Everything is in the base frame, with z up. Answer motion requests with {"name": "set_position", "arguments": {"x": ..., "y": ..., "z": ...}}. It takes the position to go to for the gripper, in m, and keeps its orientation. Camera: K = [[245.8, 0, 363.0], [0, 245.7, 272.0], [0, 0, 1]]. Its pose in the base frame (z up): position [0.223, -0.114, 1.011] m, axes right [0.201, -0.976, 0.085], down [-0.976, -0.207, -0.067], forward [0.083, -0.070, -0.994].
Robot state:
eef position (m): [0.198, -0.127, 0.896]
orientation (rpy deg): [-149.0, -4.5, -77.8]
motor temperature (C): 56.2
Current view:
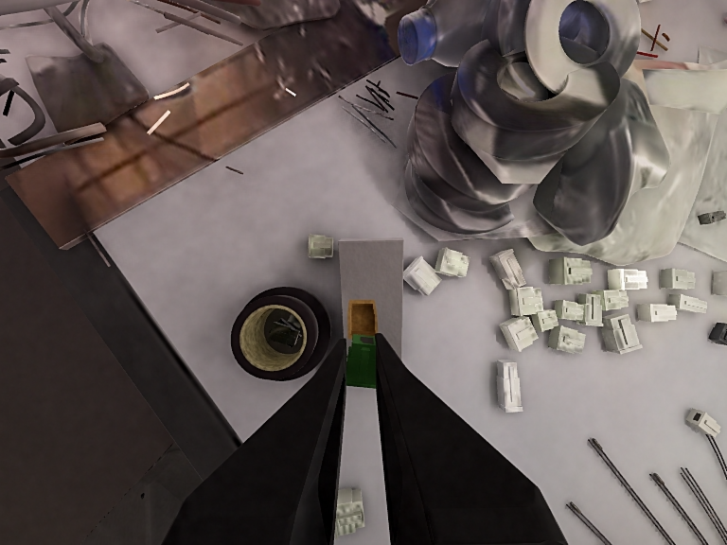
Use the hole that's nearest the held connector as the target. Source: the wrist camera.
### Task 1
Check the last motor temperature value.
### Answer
56.2 C
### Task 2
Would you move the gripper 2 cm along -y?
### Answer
{"name": "set_position", "arguments": {"x": 0.198, "y": -0.147, "z": 0.896}}
